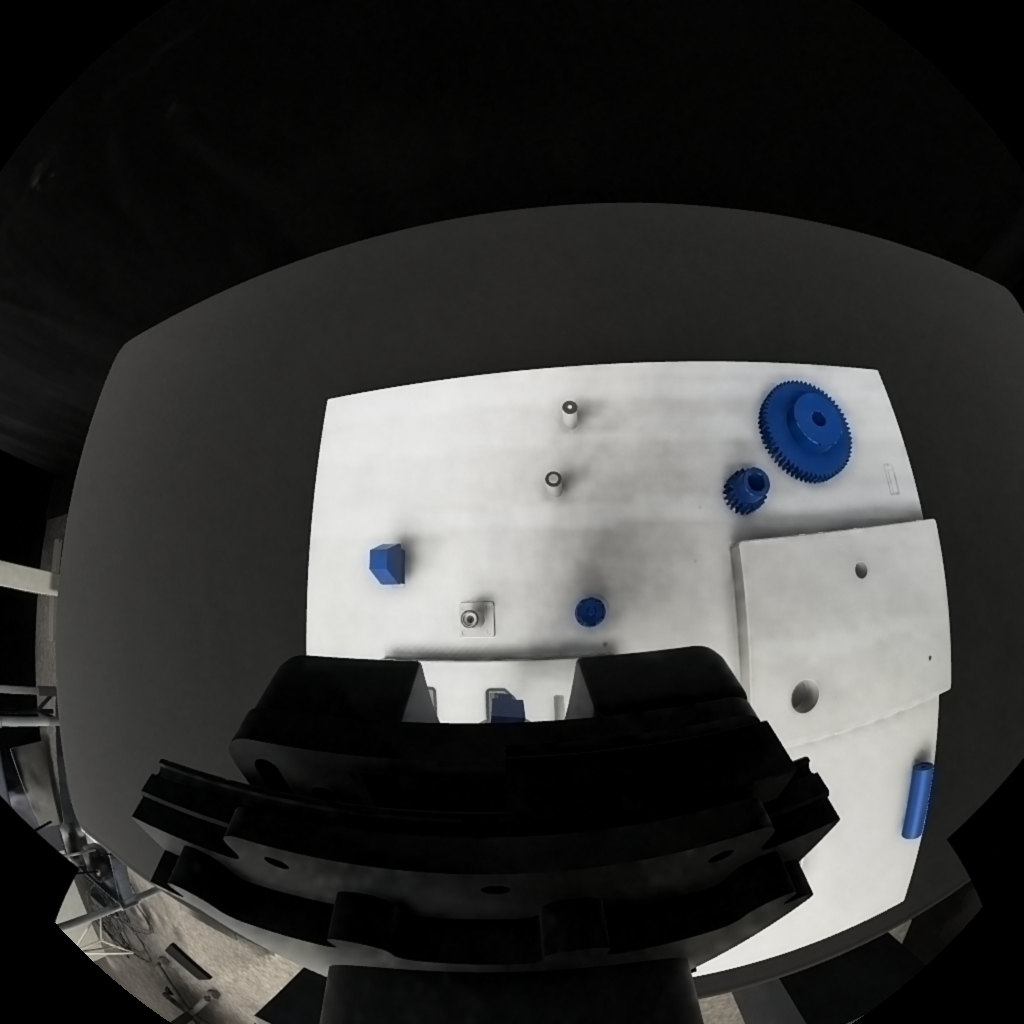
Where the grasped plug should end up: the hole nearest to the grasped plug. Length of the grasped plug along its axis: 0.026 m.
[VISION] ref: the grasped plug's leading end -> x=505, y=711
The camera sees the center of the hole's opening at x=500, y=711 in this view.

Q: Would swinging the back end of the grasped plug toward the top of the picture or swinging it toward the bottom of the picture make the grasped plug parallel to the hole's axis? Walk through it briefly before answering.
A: Leading end at x=505, y=711
10 mm back along its center line: x=505, y=722
If it were straight, that would be at x=501, y=716
The difference has a component of 6.1 px toward the bottom of the picture
At about 2.39 px/mm, that's 6.1 / 2.39 = 2.6 mm
Its back end leans asin(2.6 / 10) = 15° that way, so its leading end points toward the top of the picture
Answer: up
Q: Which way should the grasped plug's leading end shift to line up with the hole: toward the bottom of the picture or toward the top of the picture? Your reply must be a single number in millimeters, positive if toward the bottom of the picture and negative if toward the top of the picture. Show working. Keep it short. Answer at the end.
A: Leading end at x=505, y=711, hole at x=500, y=711
Gap along the axis ≈ 22.6 mm
Pushed straight in, it lands at x=512, y=702
Its miss has a component of 10.0 px toward the top of the picture
Scale that way ≈ 2.03 px/mm
Offset = 10.0 / 2.03 = 4.9 mm
Answer: 4.9
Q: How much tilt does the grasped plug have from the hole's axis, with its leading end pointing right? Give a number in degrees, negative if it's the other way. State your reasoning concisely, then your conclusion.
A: Leading end at x=505, y=711
10 mm back along its center line: x=505, y=722
If it were straight, that would be at x=501, y=716
The difference has a component of 3.9 px right
At about 2.52 px/mm, that's 3.9 / 2.52 = 1.5 mm
Its back end leans asin(1.5 / 10) = 9° that way, so its leading end points left
Answer: -9
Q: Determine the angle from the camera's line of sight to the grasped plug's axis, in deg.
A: 26
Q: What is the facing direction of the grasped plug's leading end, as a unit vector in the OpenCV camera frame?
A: [-0.03, 0.01, 1.00]
